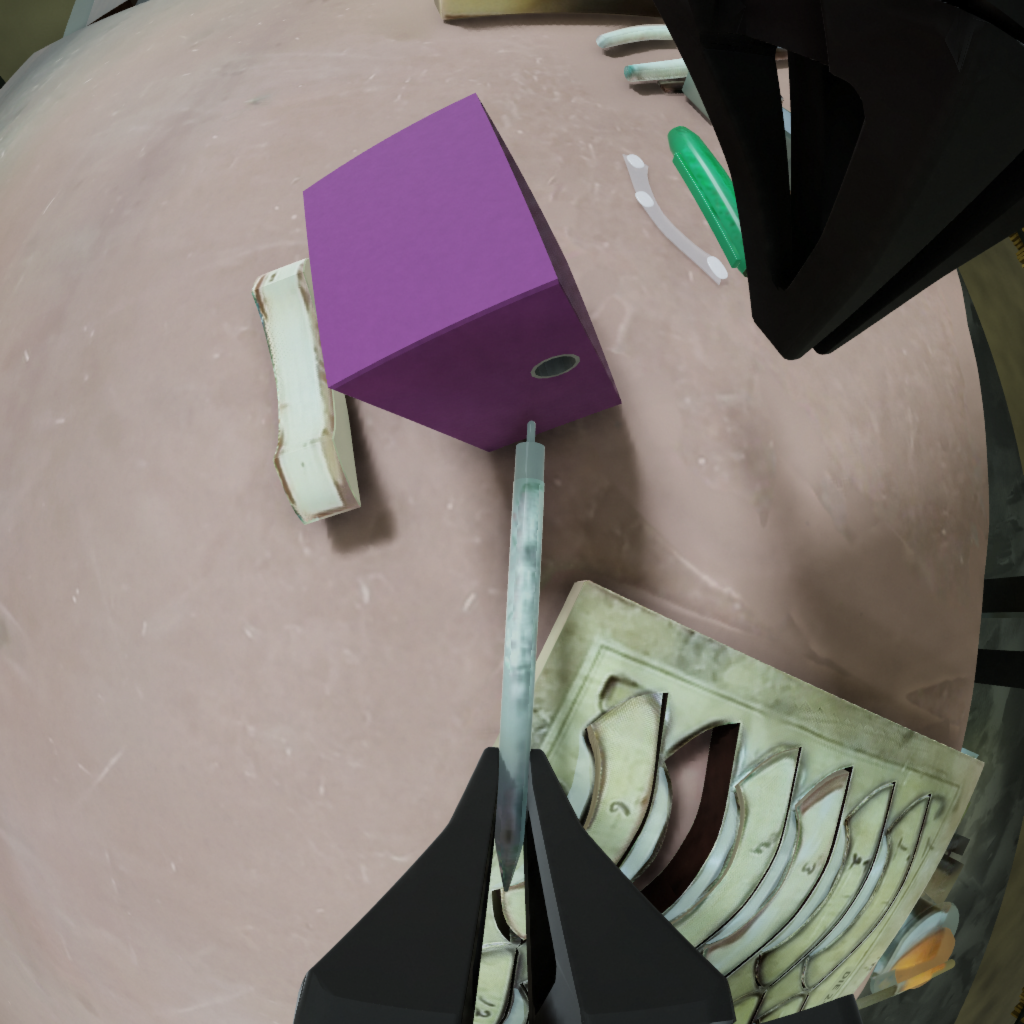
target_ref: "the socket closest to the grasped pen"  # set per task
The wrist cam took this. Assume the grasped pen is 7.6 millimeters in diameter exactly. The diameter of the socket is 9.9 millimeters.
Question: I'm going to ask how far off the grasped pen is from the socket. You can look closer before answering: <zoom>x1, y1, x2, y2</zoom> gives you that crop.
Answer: <zoom>410, 340, 650, 580</zoom>
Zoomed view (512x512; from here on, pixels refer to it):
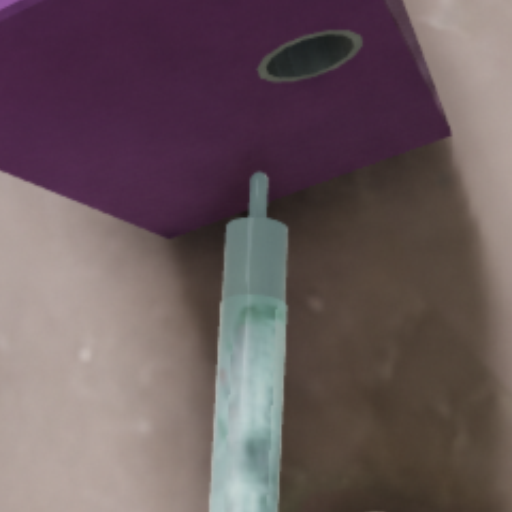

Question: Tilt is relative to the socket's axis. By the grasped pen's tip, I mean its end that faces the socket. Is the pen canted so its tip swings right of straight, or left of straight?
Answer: Right

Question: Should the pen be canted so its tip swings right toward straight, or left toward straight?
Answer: Left

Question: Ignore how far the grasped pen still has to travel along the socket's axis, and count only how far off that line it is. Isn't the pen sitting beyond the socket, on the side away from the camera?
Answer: Yes

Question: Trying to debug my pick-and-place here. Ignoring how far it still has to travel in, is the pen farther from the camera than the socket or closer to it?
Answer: Farther

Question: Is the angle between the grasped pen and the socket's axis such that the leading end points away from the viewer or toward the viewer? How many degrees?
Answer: 9° away

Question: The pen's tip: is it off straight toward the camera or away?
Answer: Away, by 9°.

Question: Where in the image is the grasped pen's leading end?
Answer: (259, 172)

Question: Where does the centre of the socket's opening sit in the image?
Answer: (310, 56)

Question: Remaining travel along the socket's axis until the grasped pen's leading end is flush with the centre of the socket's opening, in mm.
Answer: 6 mm

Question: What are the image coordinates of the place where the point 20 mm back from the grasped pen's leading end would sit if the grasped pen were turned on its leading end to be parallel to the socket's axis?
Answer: (308, 331)

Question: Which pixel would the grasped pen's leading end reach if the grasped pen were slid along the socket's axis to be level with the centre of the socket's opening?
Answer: (245, 127)
